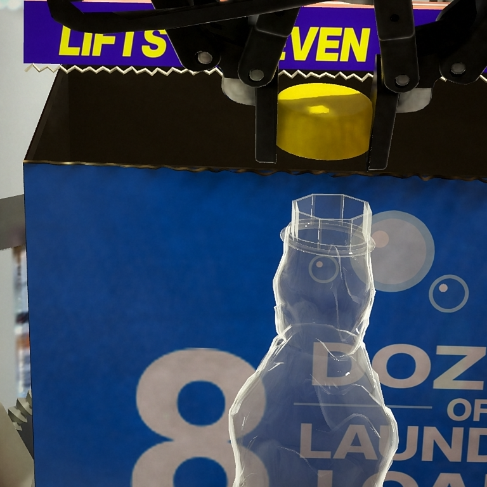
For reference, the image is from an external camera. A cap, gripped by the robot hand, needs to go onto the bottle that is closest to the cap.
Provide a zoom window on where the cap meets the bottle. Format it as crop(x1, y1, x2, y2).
crop(180, 30, 410, 260)
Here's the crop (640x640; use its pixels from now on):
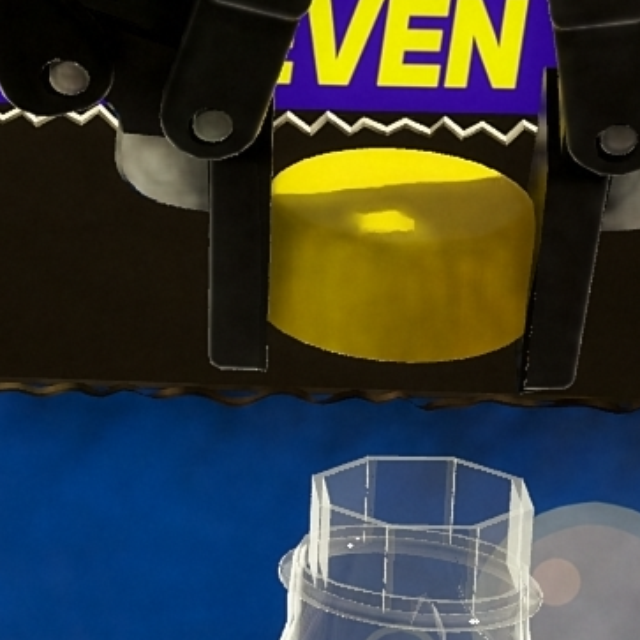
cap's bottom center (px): [394, 307]
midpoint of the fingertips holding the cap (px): [389, 338]
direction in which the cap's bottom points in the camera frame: [-0.03, 0.88, 0.48]
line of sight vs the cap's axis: 66°
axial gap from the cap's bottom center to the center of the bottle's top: 29.0 mm
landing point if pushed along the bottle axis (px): [381, 520]

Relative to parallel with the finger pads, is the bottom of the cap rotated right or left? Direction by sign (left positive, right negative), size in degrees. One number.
-1

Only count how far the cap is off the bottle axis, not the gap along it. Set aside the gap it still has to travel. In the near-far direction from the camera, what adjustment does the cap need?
Move it farther from the camera.

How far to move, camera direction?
12.2 mm away from the camera.

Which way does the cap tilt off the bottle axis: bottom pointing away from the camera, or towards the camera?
away

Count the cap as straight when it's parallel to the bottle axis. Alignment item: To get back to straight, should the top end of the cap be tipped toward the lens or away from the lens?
The top end should be tipped 7° away from the lens.
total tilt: 7°
